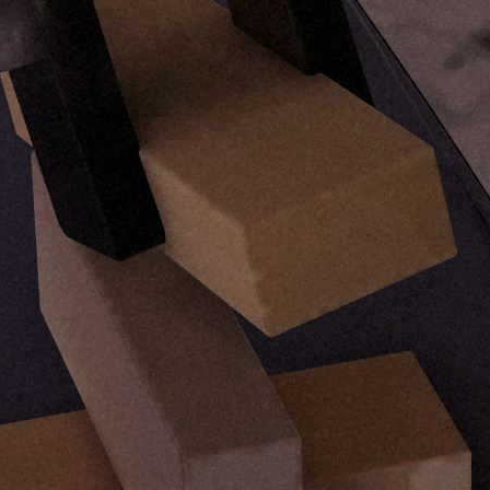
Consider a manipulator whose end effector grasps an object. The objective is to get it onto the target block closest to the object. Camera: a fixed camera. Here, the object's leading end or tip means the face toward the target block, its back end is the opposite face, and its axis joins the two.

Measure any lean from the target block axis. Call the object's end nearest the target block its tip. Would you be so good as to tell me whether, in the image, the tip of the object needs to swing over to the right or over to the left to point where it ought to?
It needs to swing 11.0° over to the left.
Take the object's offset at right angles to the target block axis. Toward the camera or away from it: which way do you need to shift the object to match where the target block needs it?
Away
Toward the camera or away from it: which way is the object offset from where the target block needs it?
Toward
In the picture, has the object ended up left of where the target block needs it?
No
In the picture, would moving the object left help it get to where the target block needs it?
Yes
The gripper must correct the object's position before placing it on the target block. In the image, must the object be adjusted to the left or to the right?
To the left
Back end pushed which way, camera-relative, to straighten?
Toward the camera.
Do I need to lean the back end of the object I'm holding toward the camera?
Yes.
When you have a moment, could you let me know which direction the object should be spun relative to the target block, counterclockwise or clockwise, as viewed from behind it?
Clockwise
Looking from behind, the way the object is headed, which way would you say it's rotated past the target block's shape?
Counterclockwise.
